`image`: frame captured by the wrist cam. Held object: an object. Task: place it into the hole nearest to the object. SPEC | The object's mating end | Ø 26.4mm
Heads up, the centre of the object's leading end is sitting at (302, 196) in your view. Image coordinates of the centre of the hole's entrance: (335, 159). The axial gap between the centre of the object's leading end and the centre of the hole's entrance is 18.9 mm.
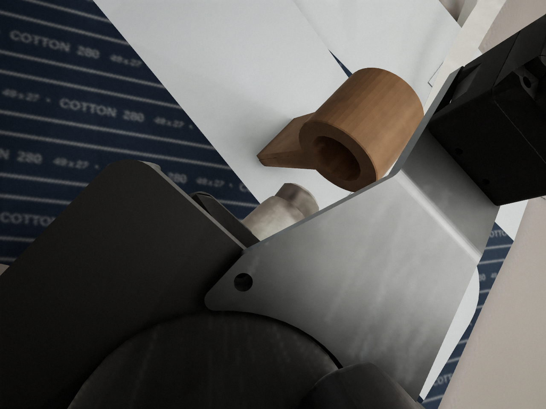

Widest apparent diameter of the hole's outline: 59 px
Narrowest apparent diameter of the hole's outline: 30 px
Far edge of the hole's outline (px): (325, 169)
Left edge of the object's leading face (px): (286, 182)
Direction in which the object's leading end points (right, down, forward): [0.61, -0.71, 0.36]
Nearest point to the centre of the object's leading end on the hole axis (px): (310, 186)
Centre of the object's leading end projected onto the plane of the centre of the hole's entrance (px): (325, 170)

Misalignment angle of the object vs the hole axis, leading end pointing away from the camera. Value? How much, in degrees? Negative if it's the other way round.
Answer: 3

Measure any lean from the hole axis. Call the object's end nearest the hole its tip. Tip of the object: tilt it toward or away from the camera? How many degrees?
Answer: Toward, 3°

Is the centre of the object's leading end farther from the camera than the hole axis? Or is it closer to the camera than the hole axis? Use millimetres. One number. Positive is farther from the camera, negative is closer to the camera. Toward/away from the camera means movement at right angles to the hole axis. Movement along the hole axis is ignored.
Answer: 15.2
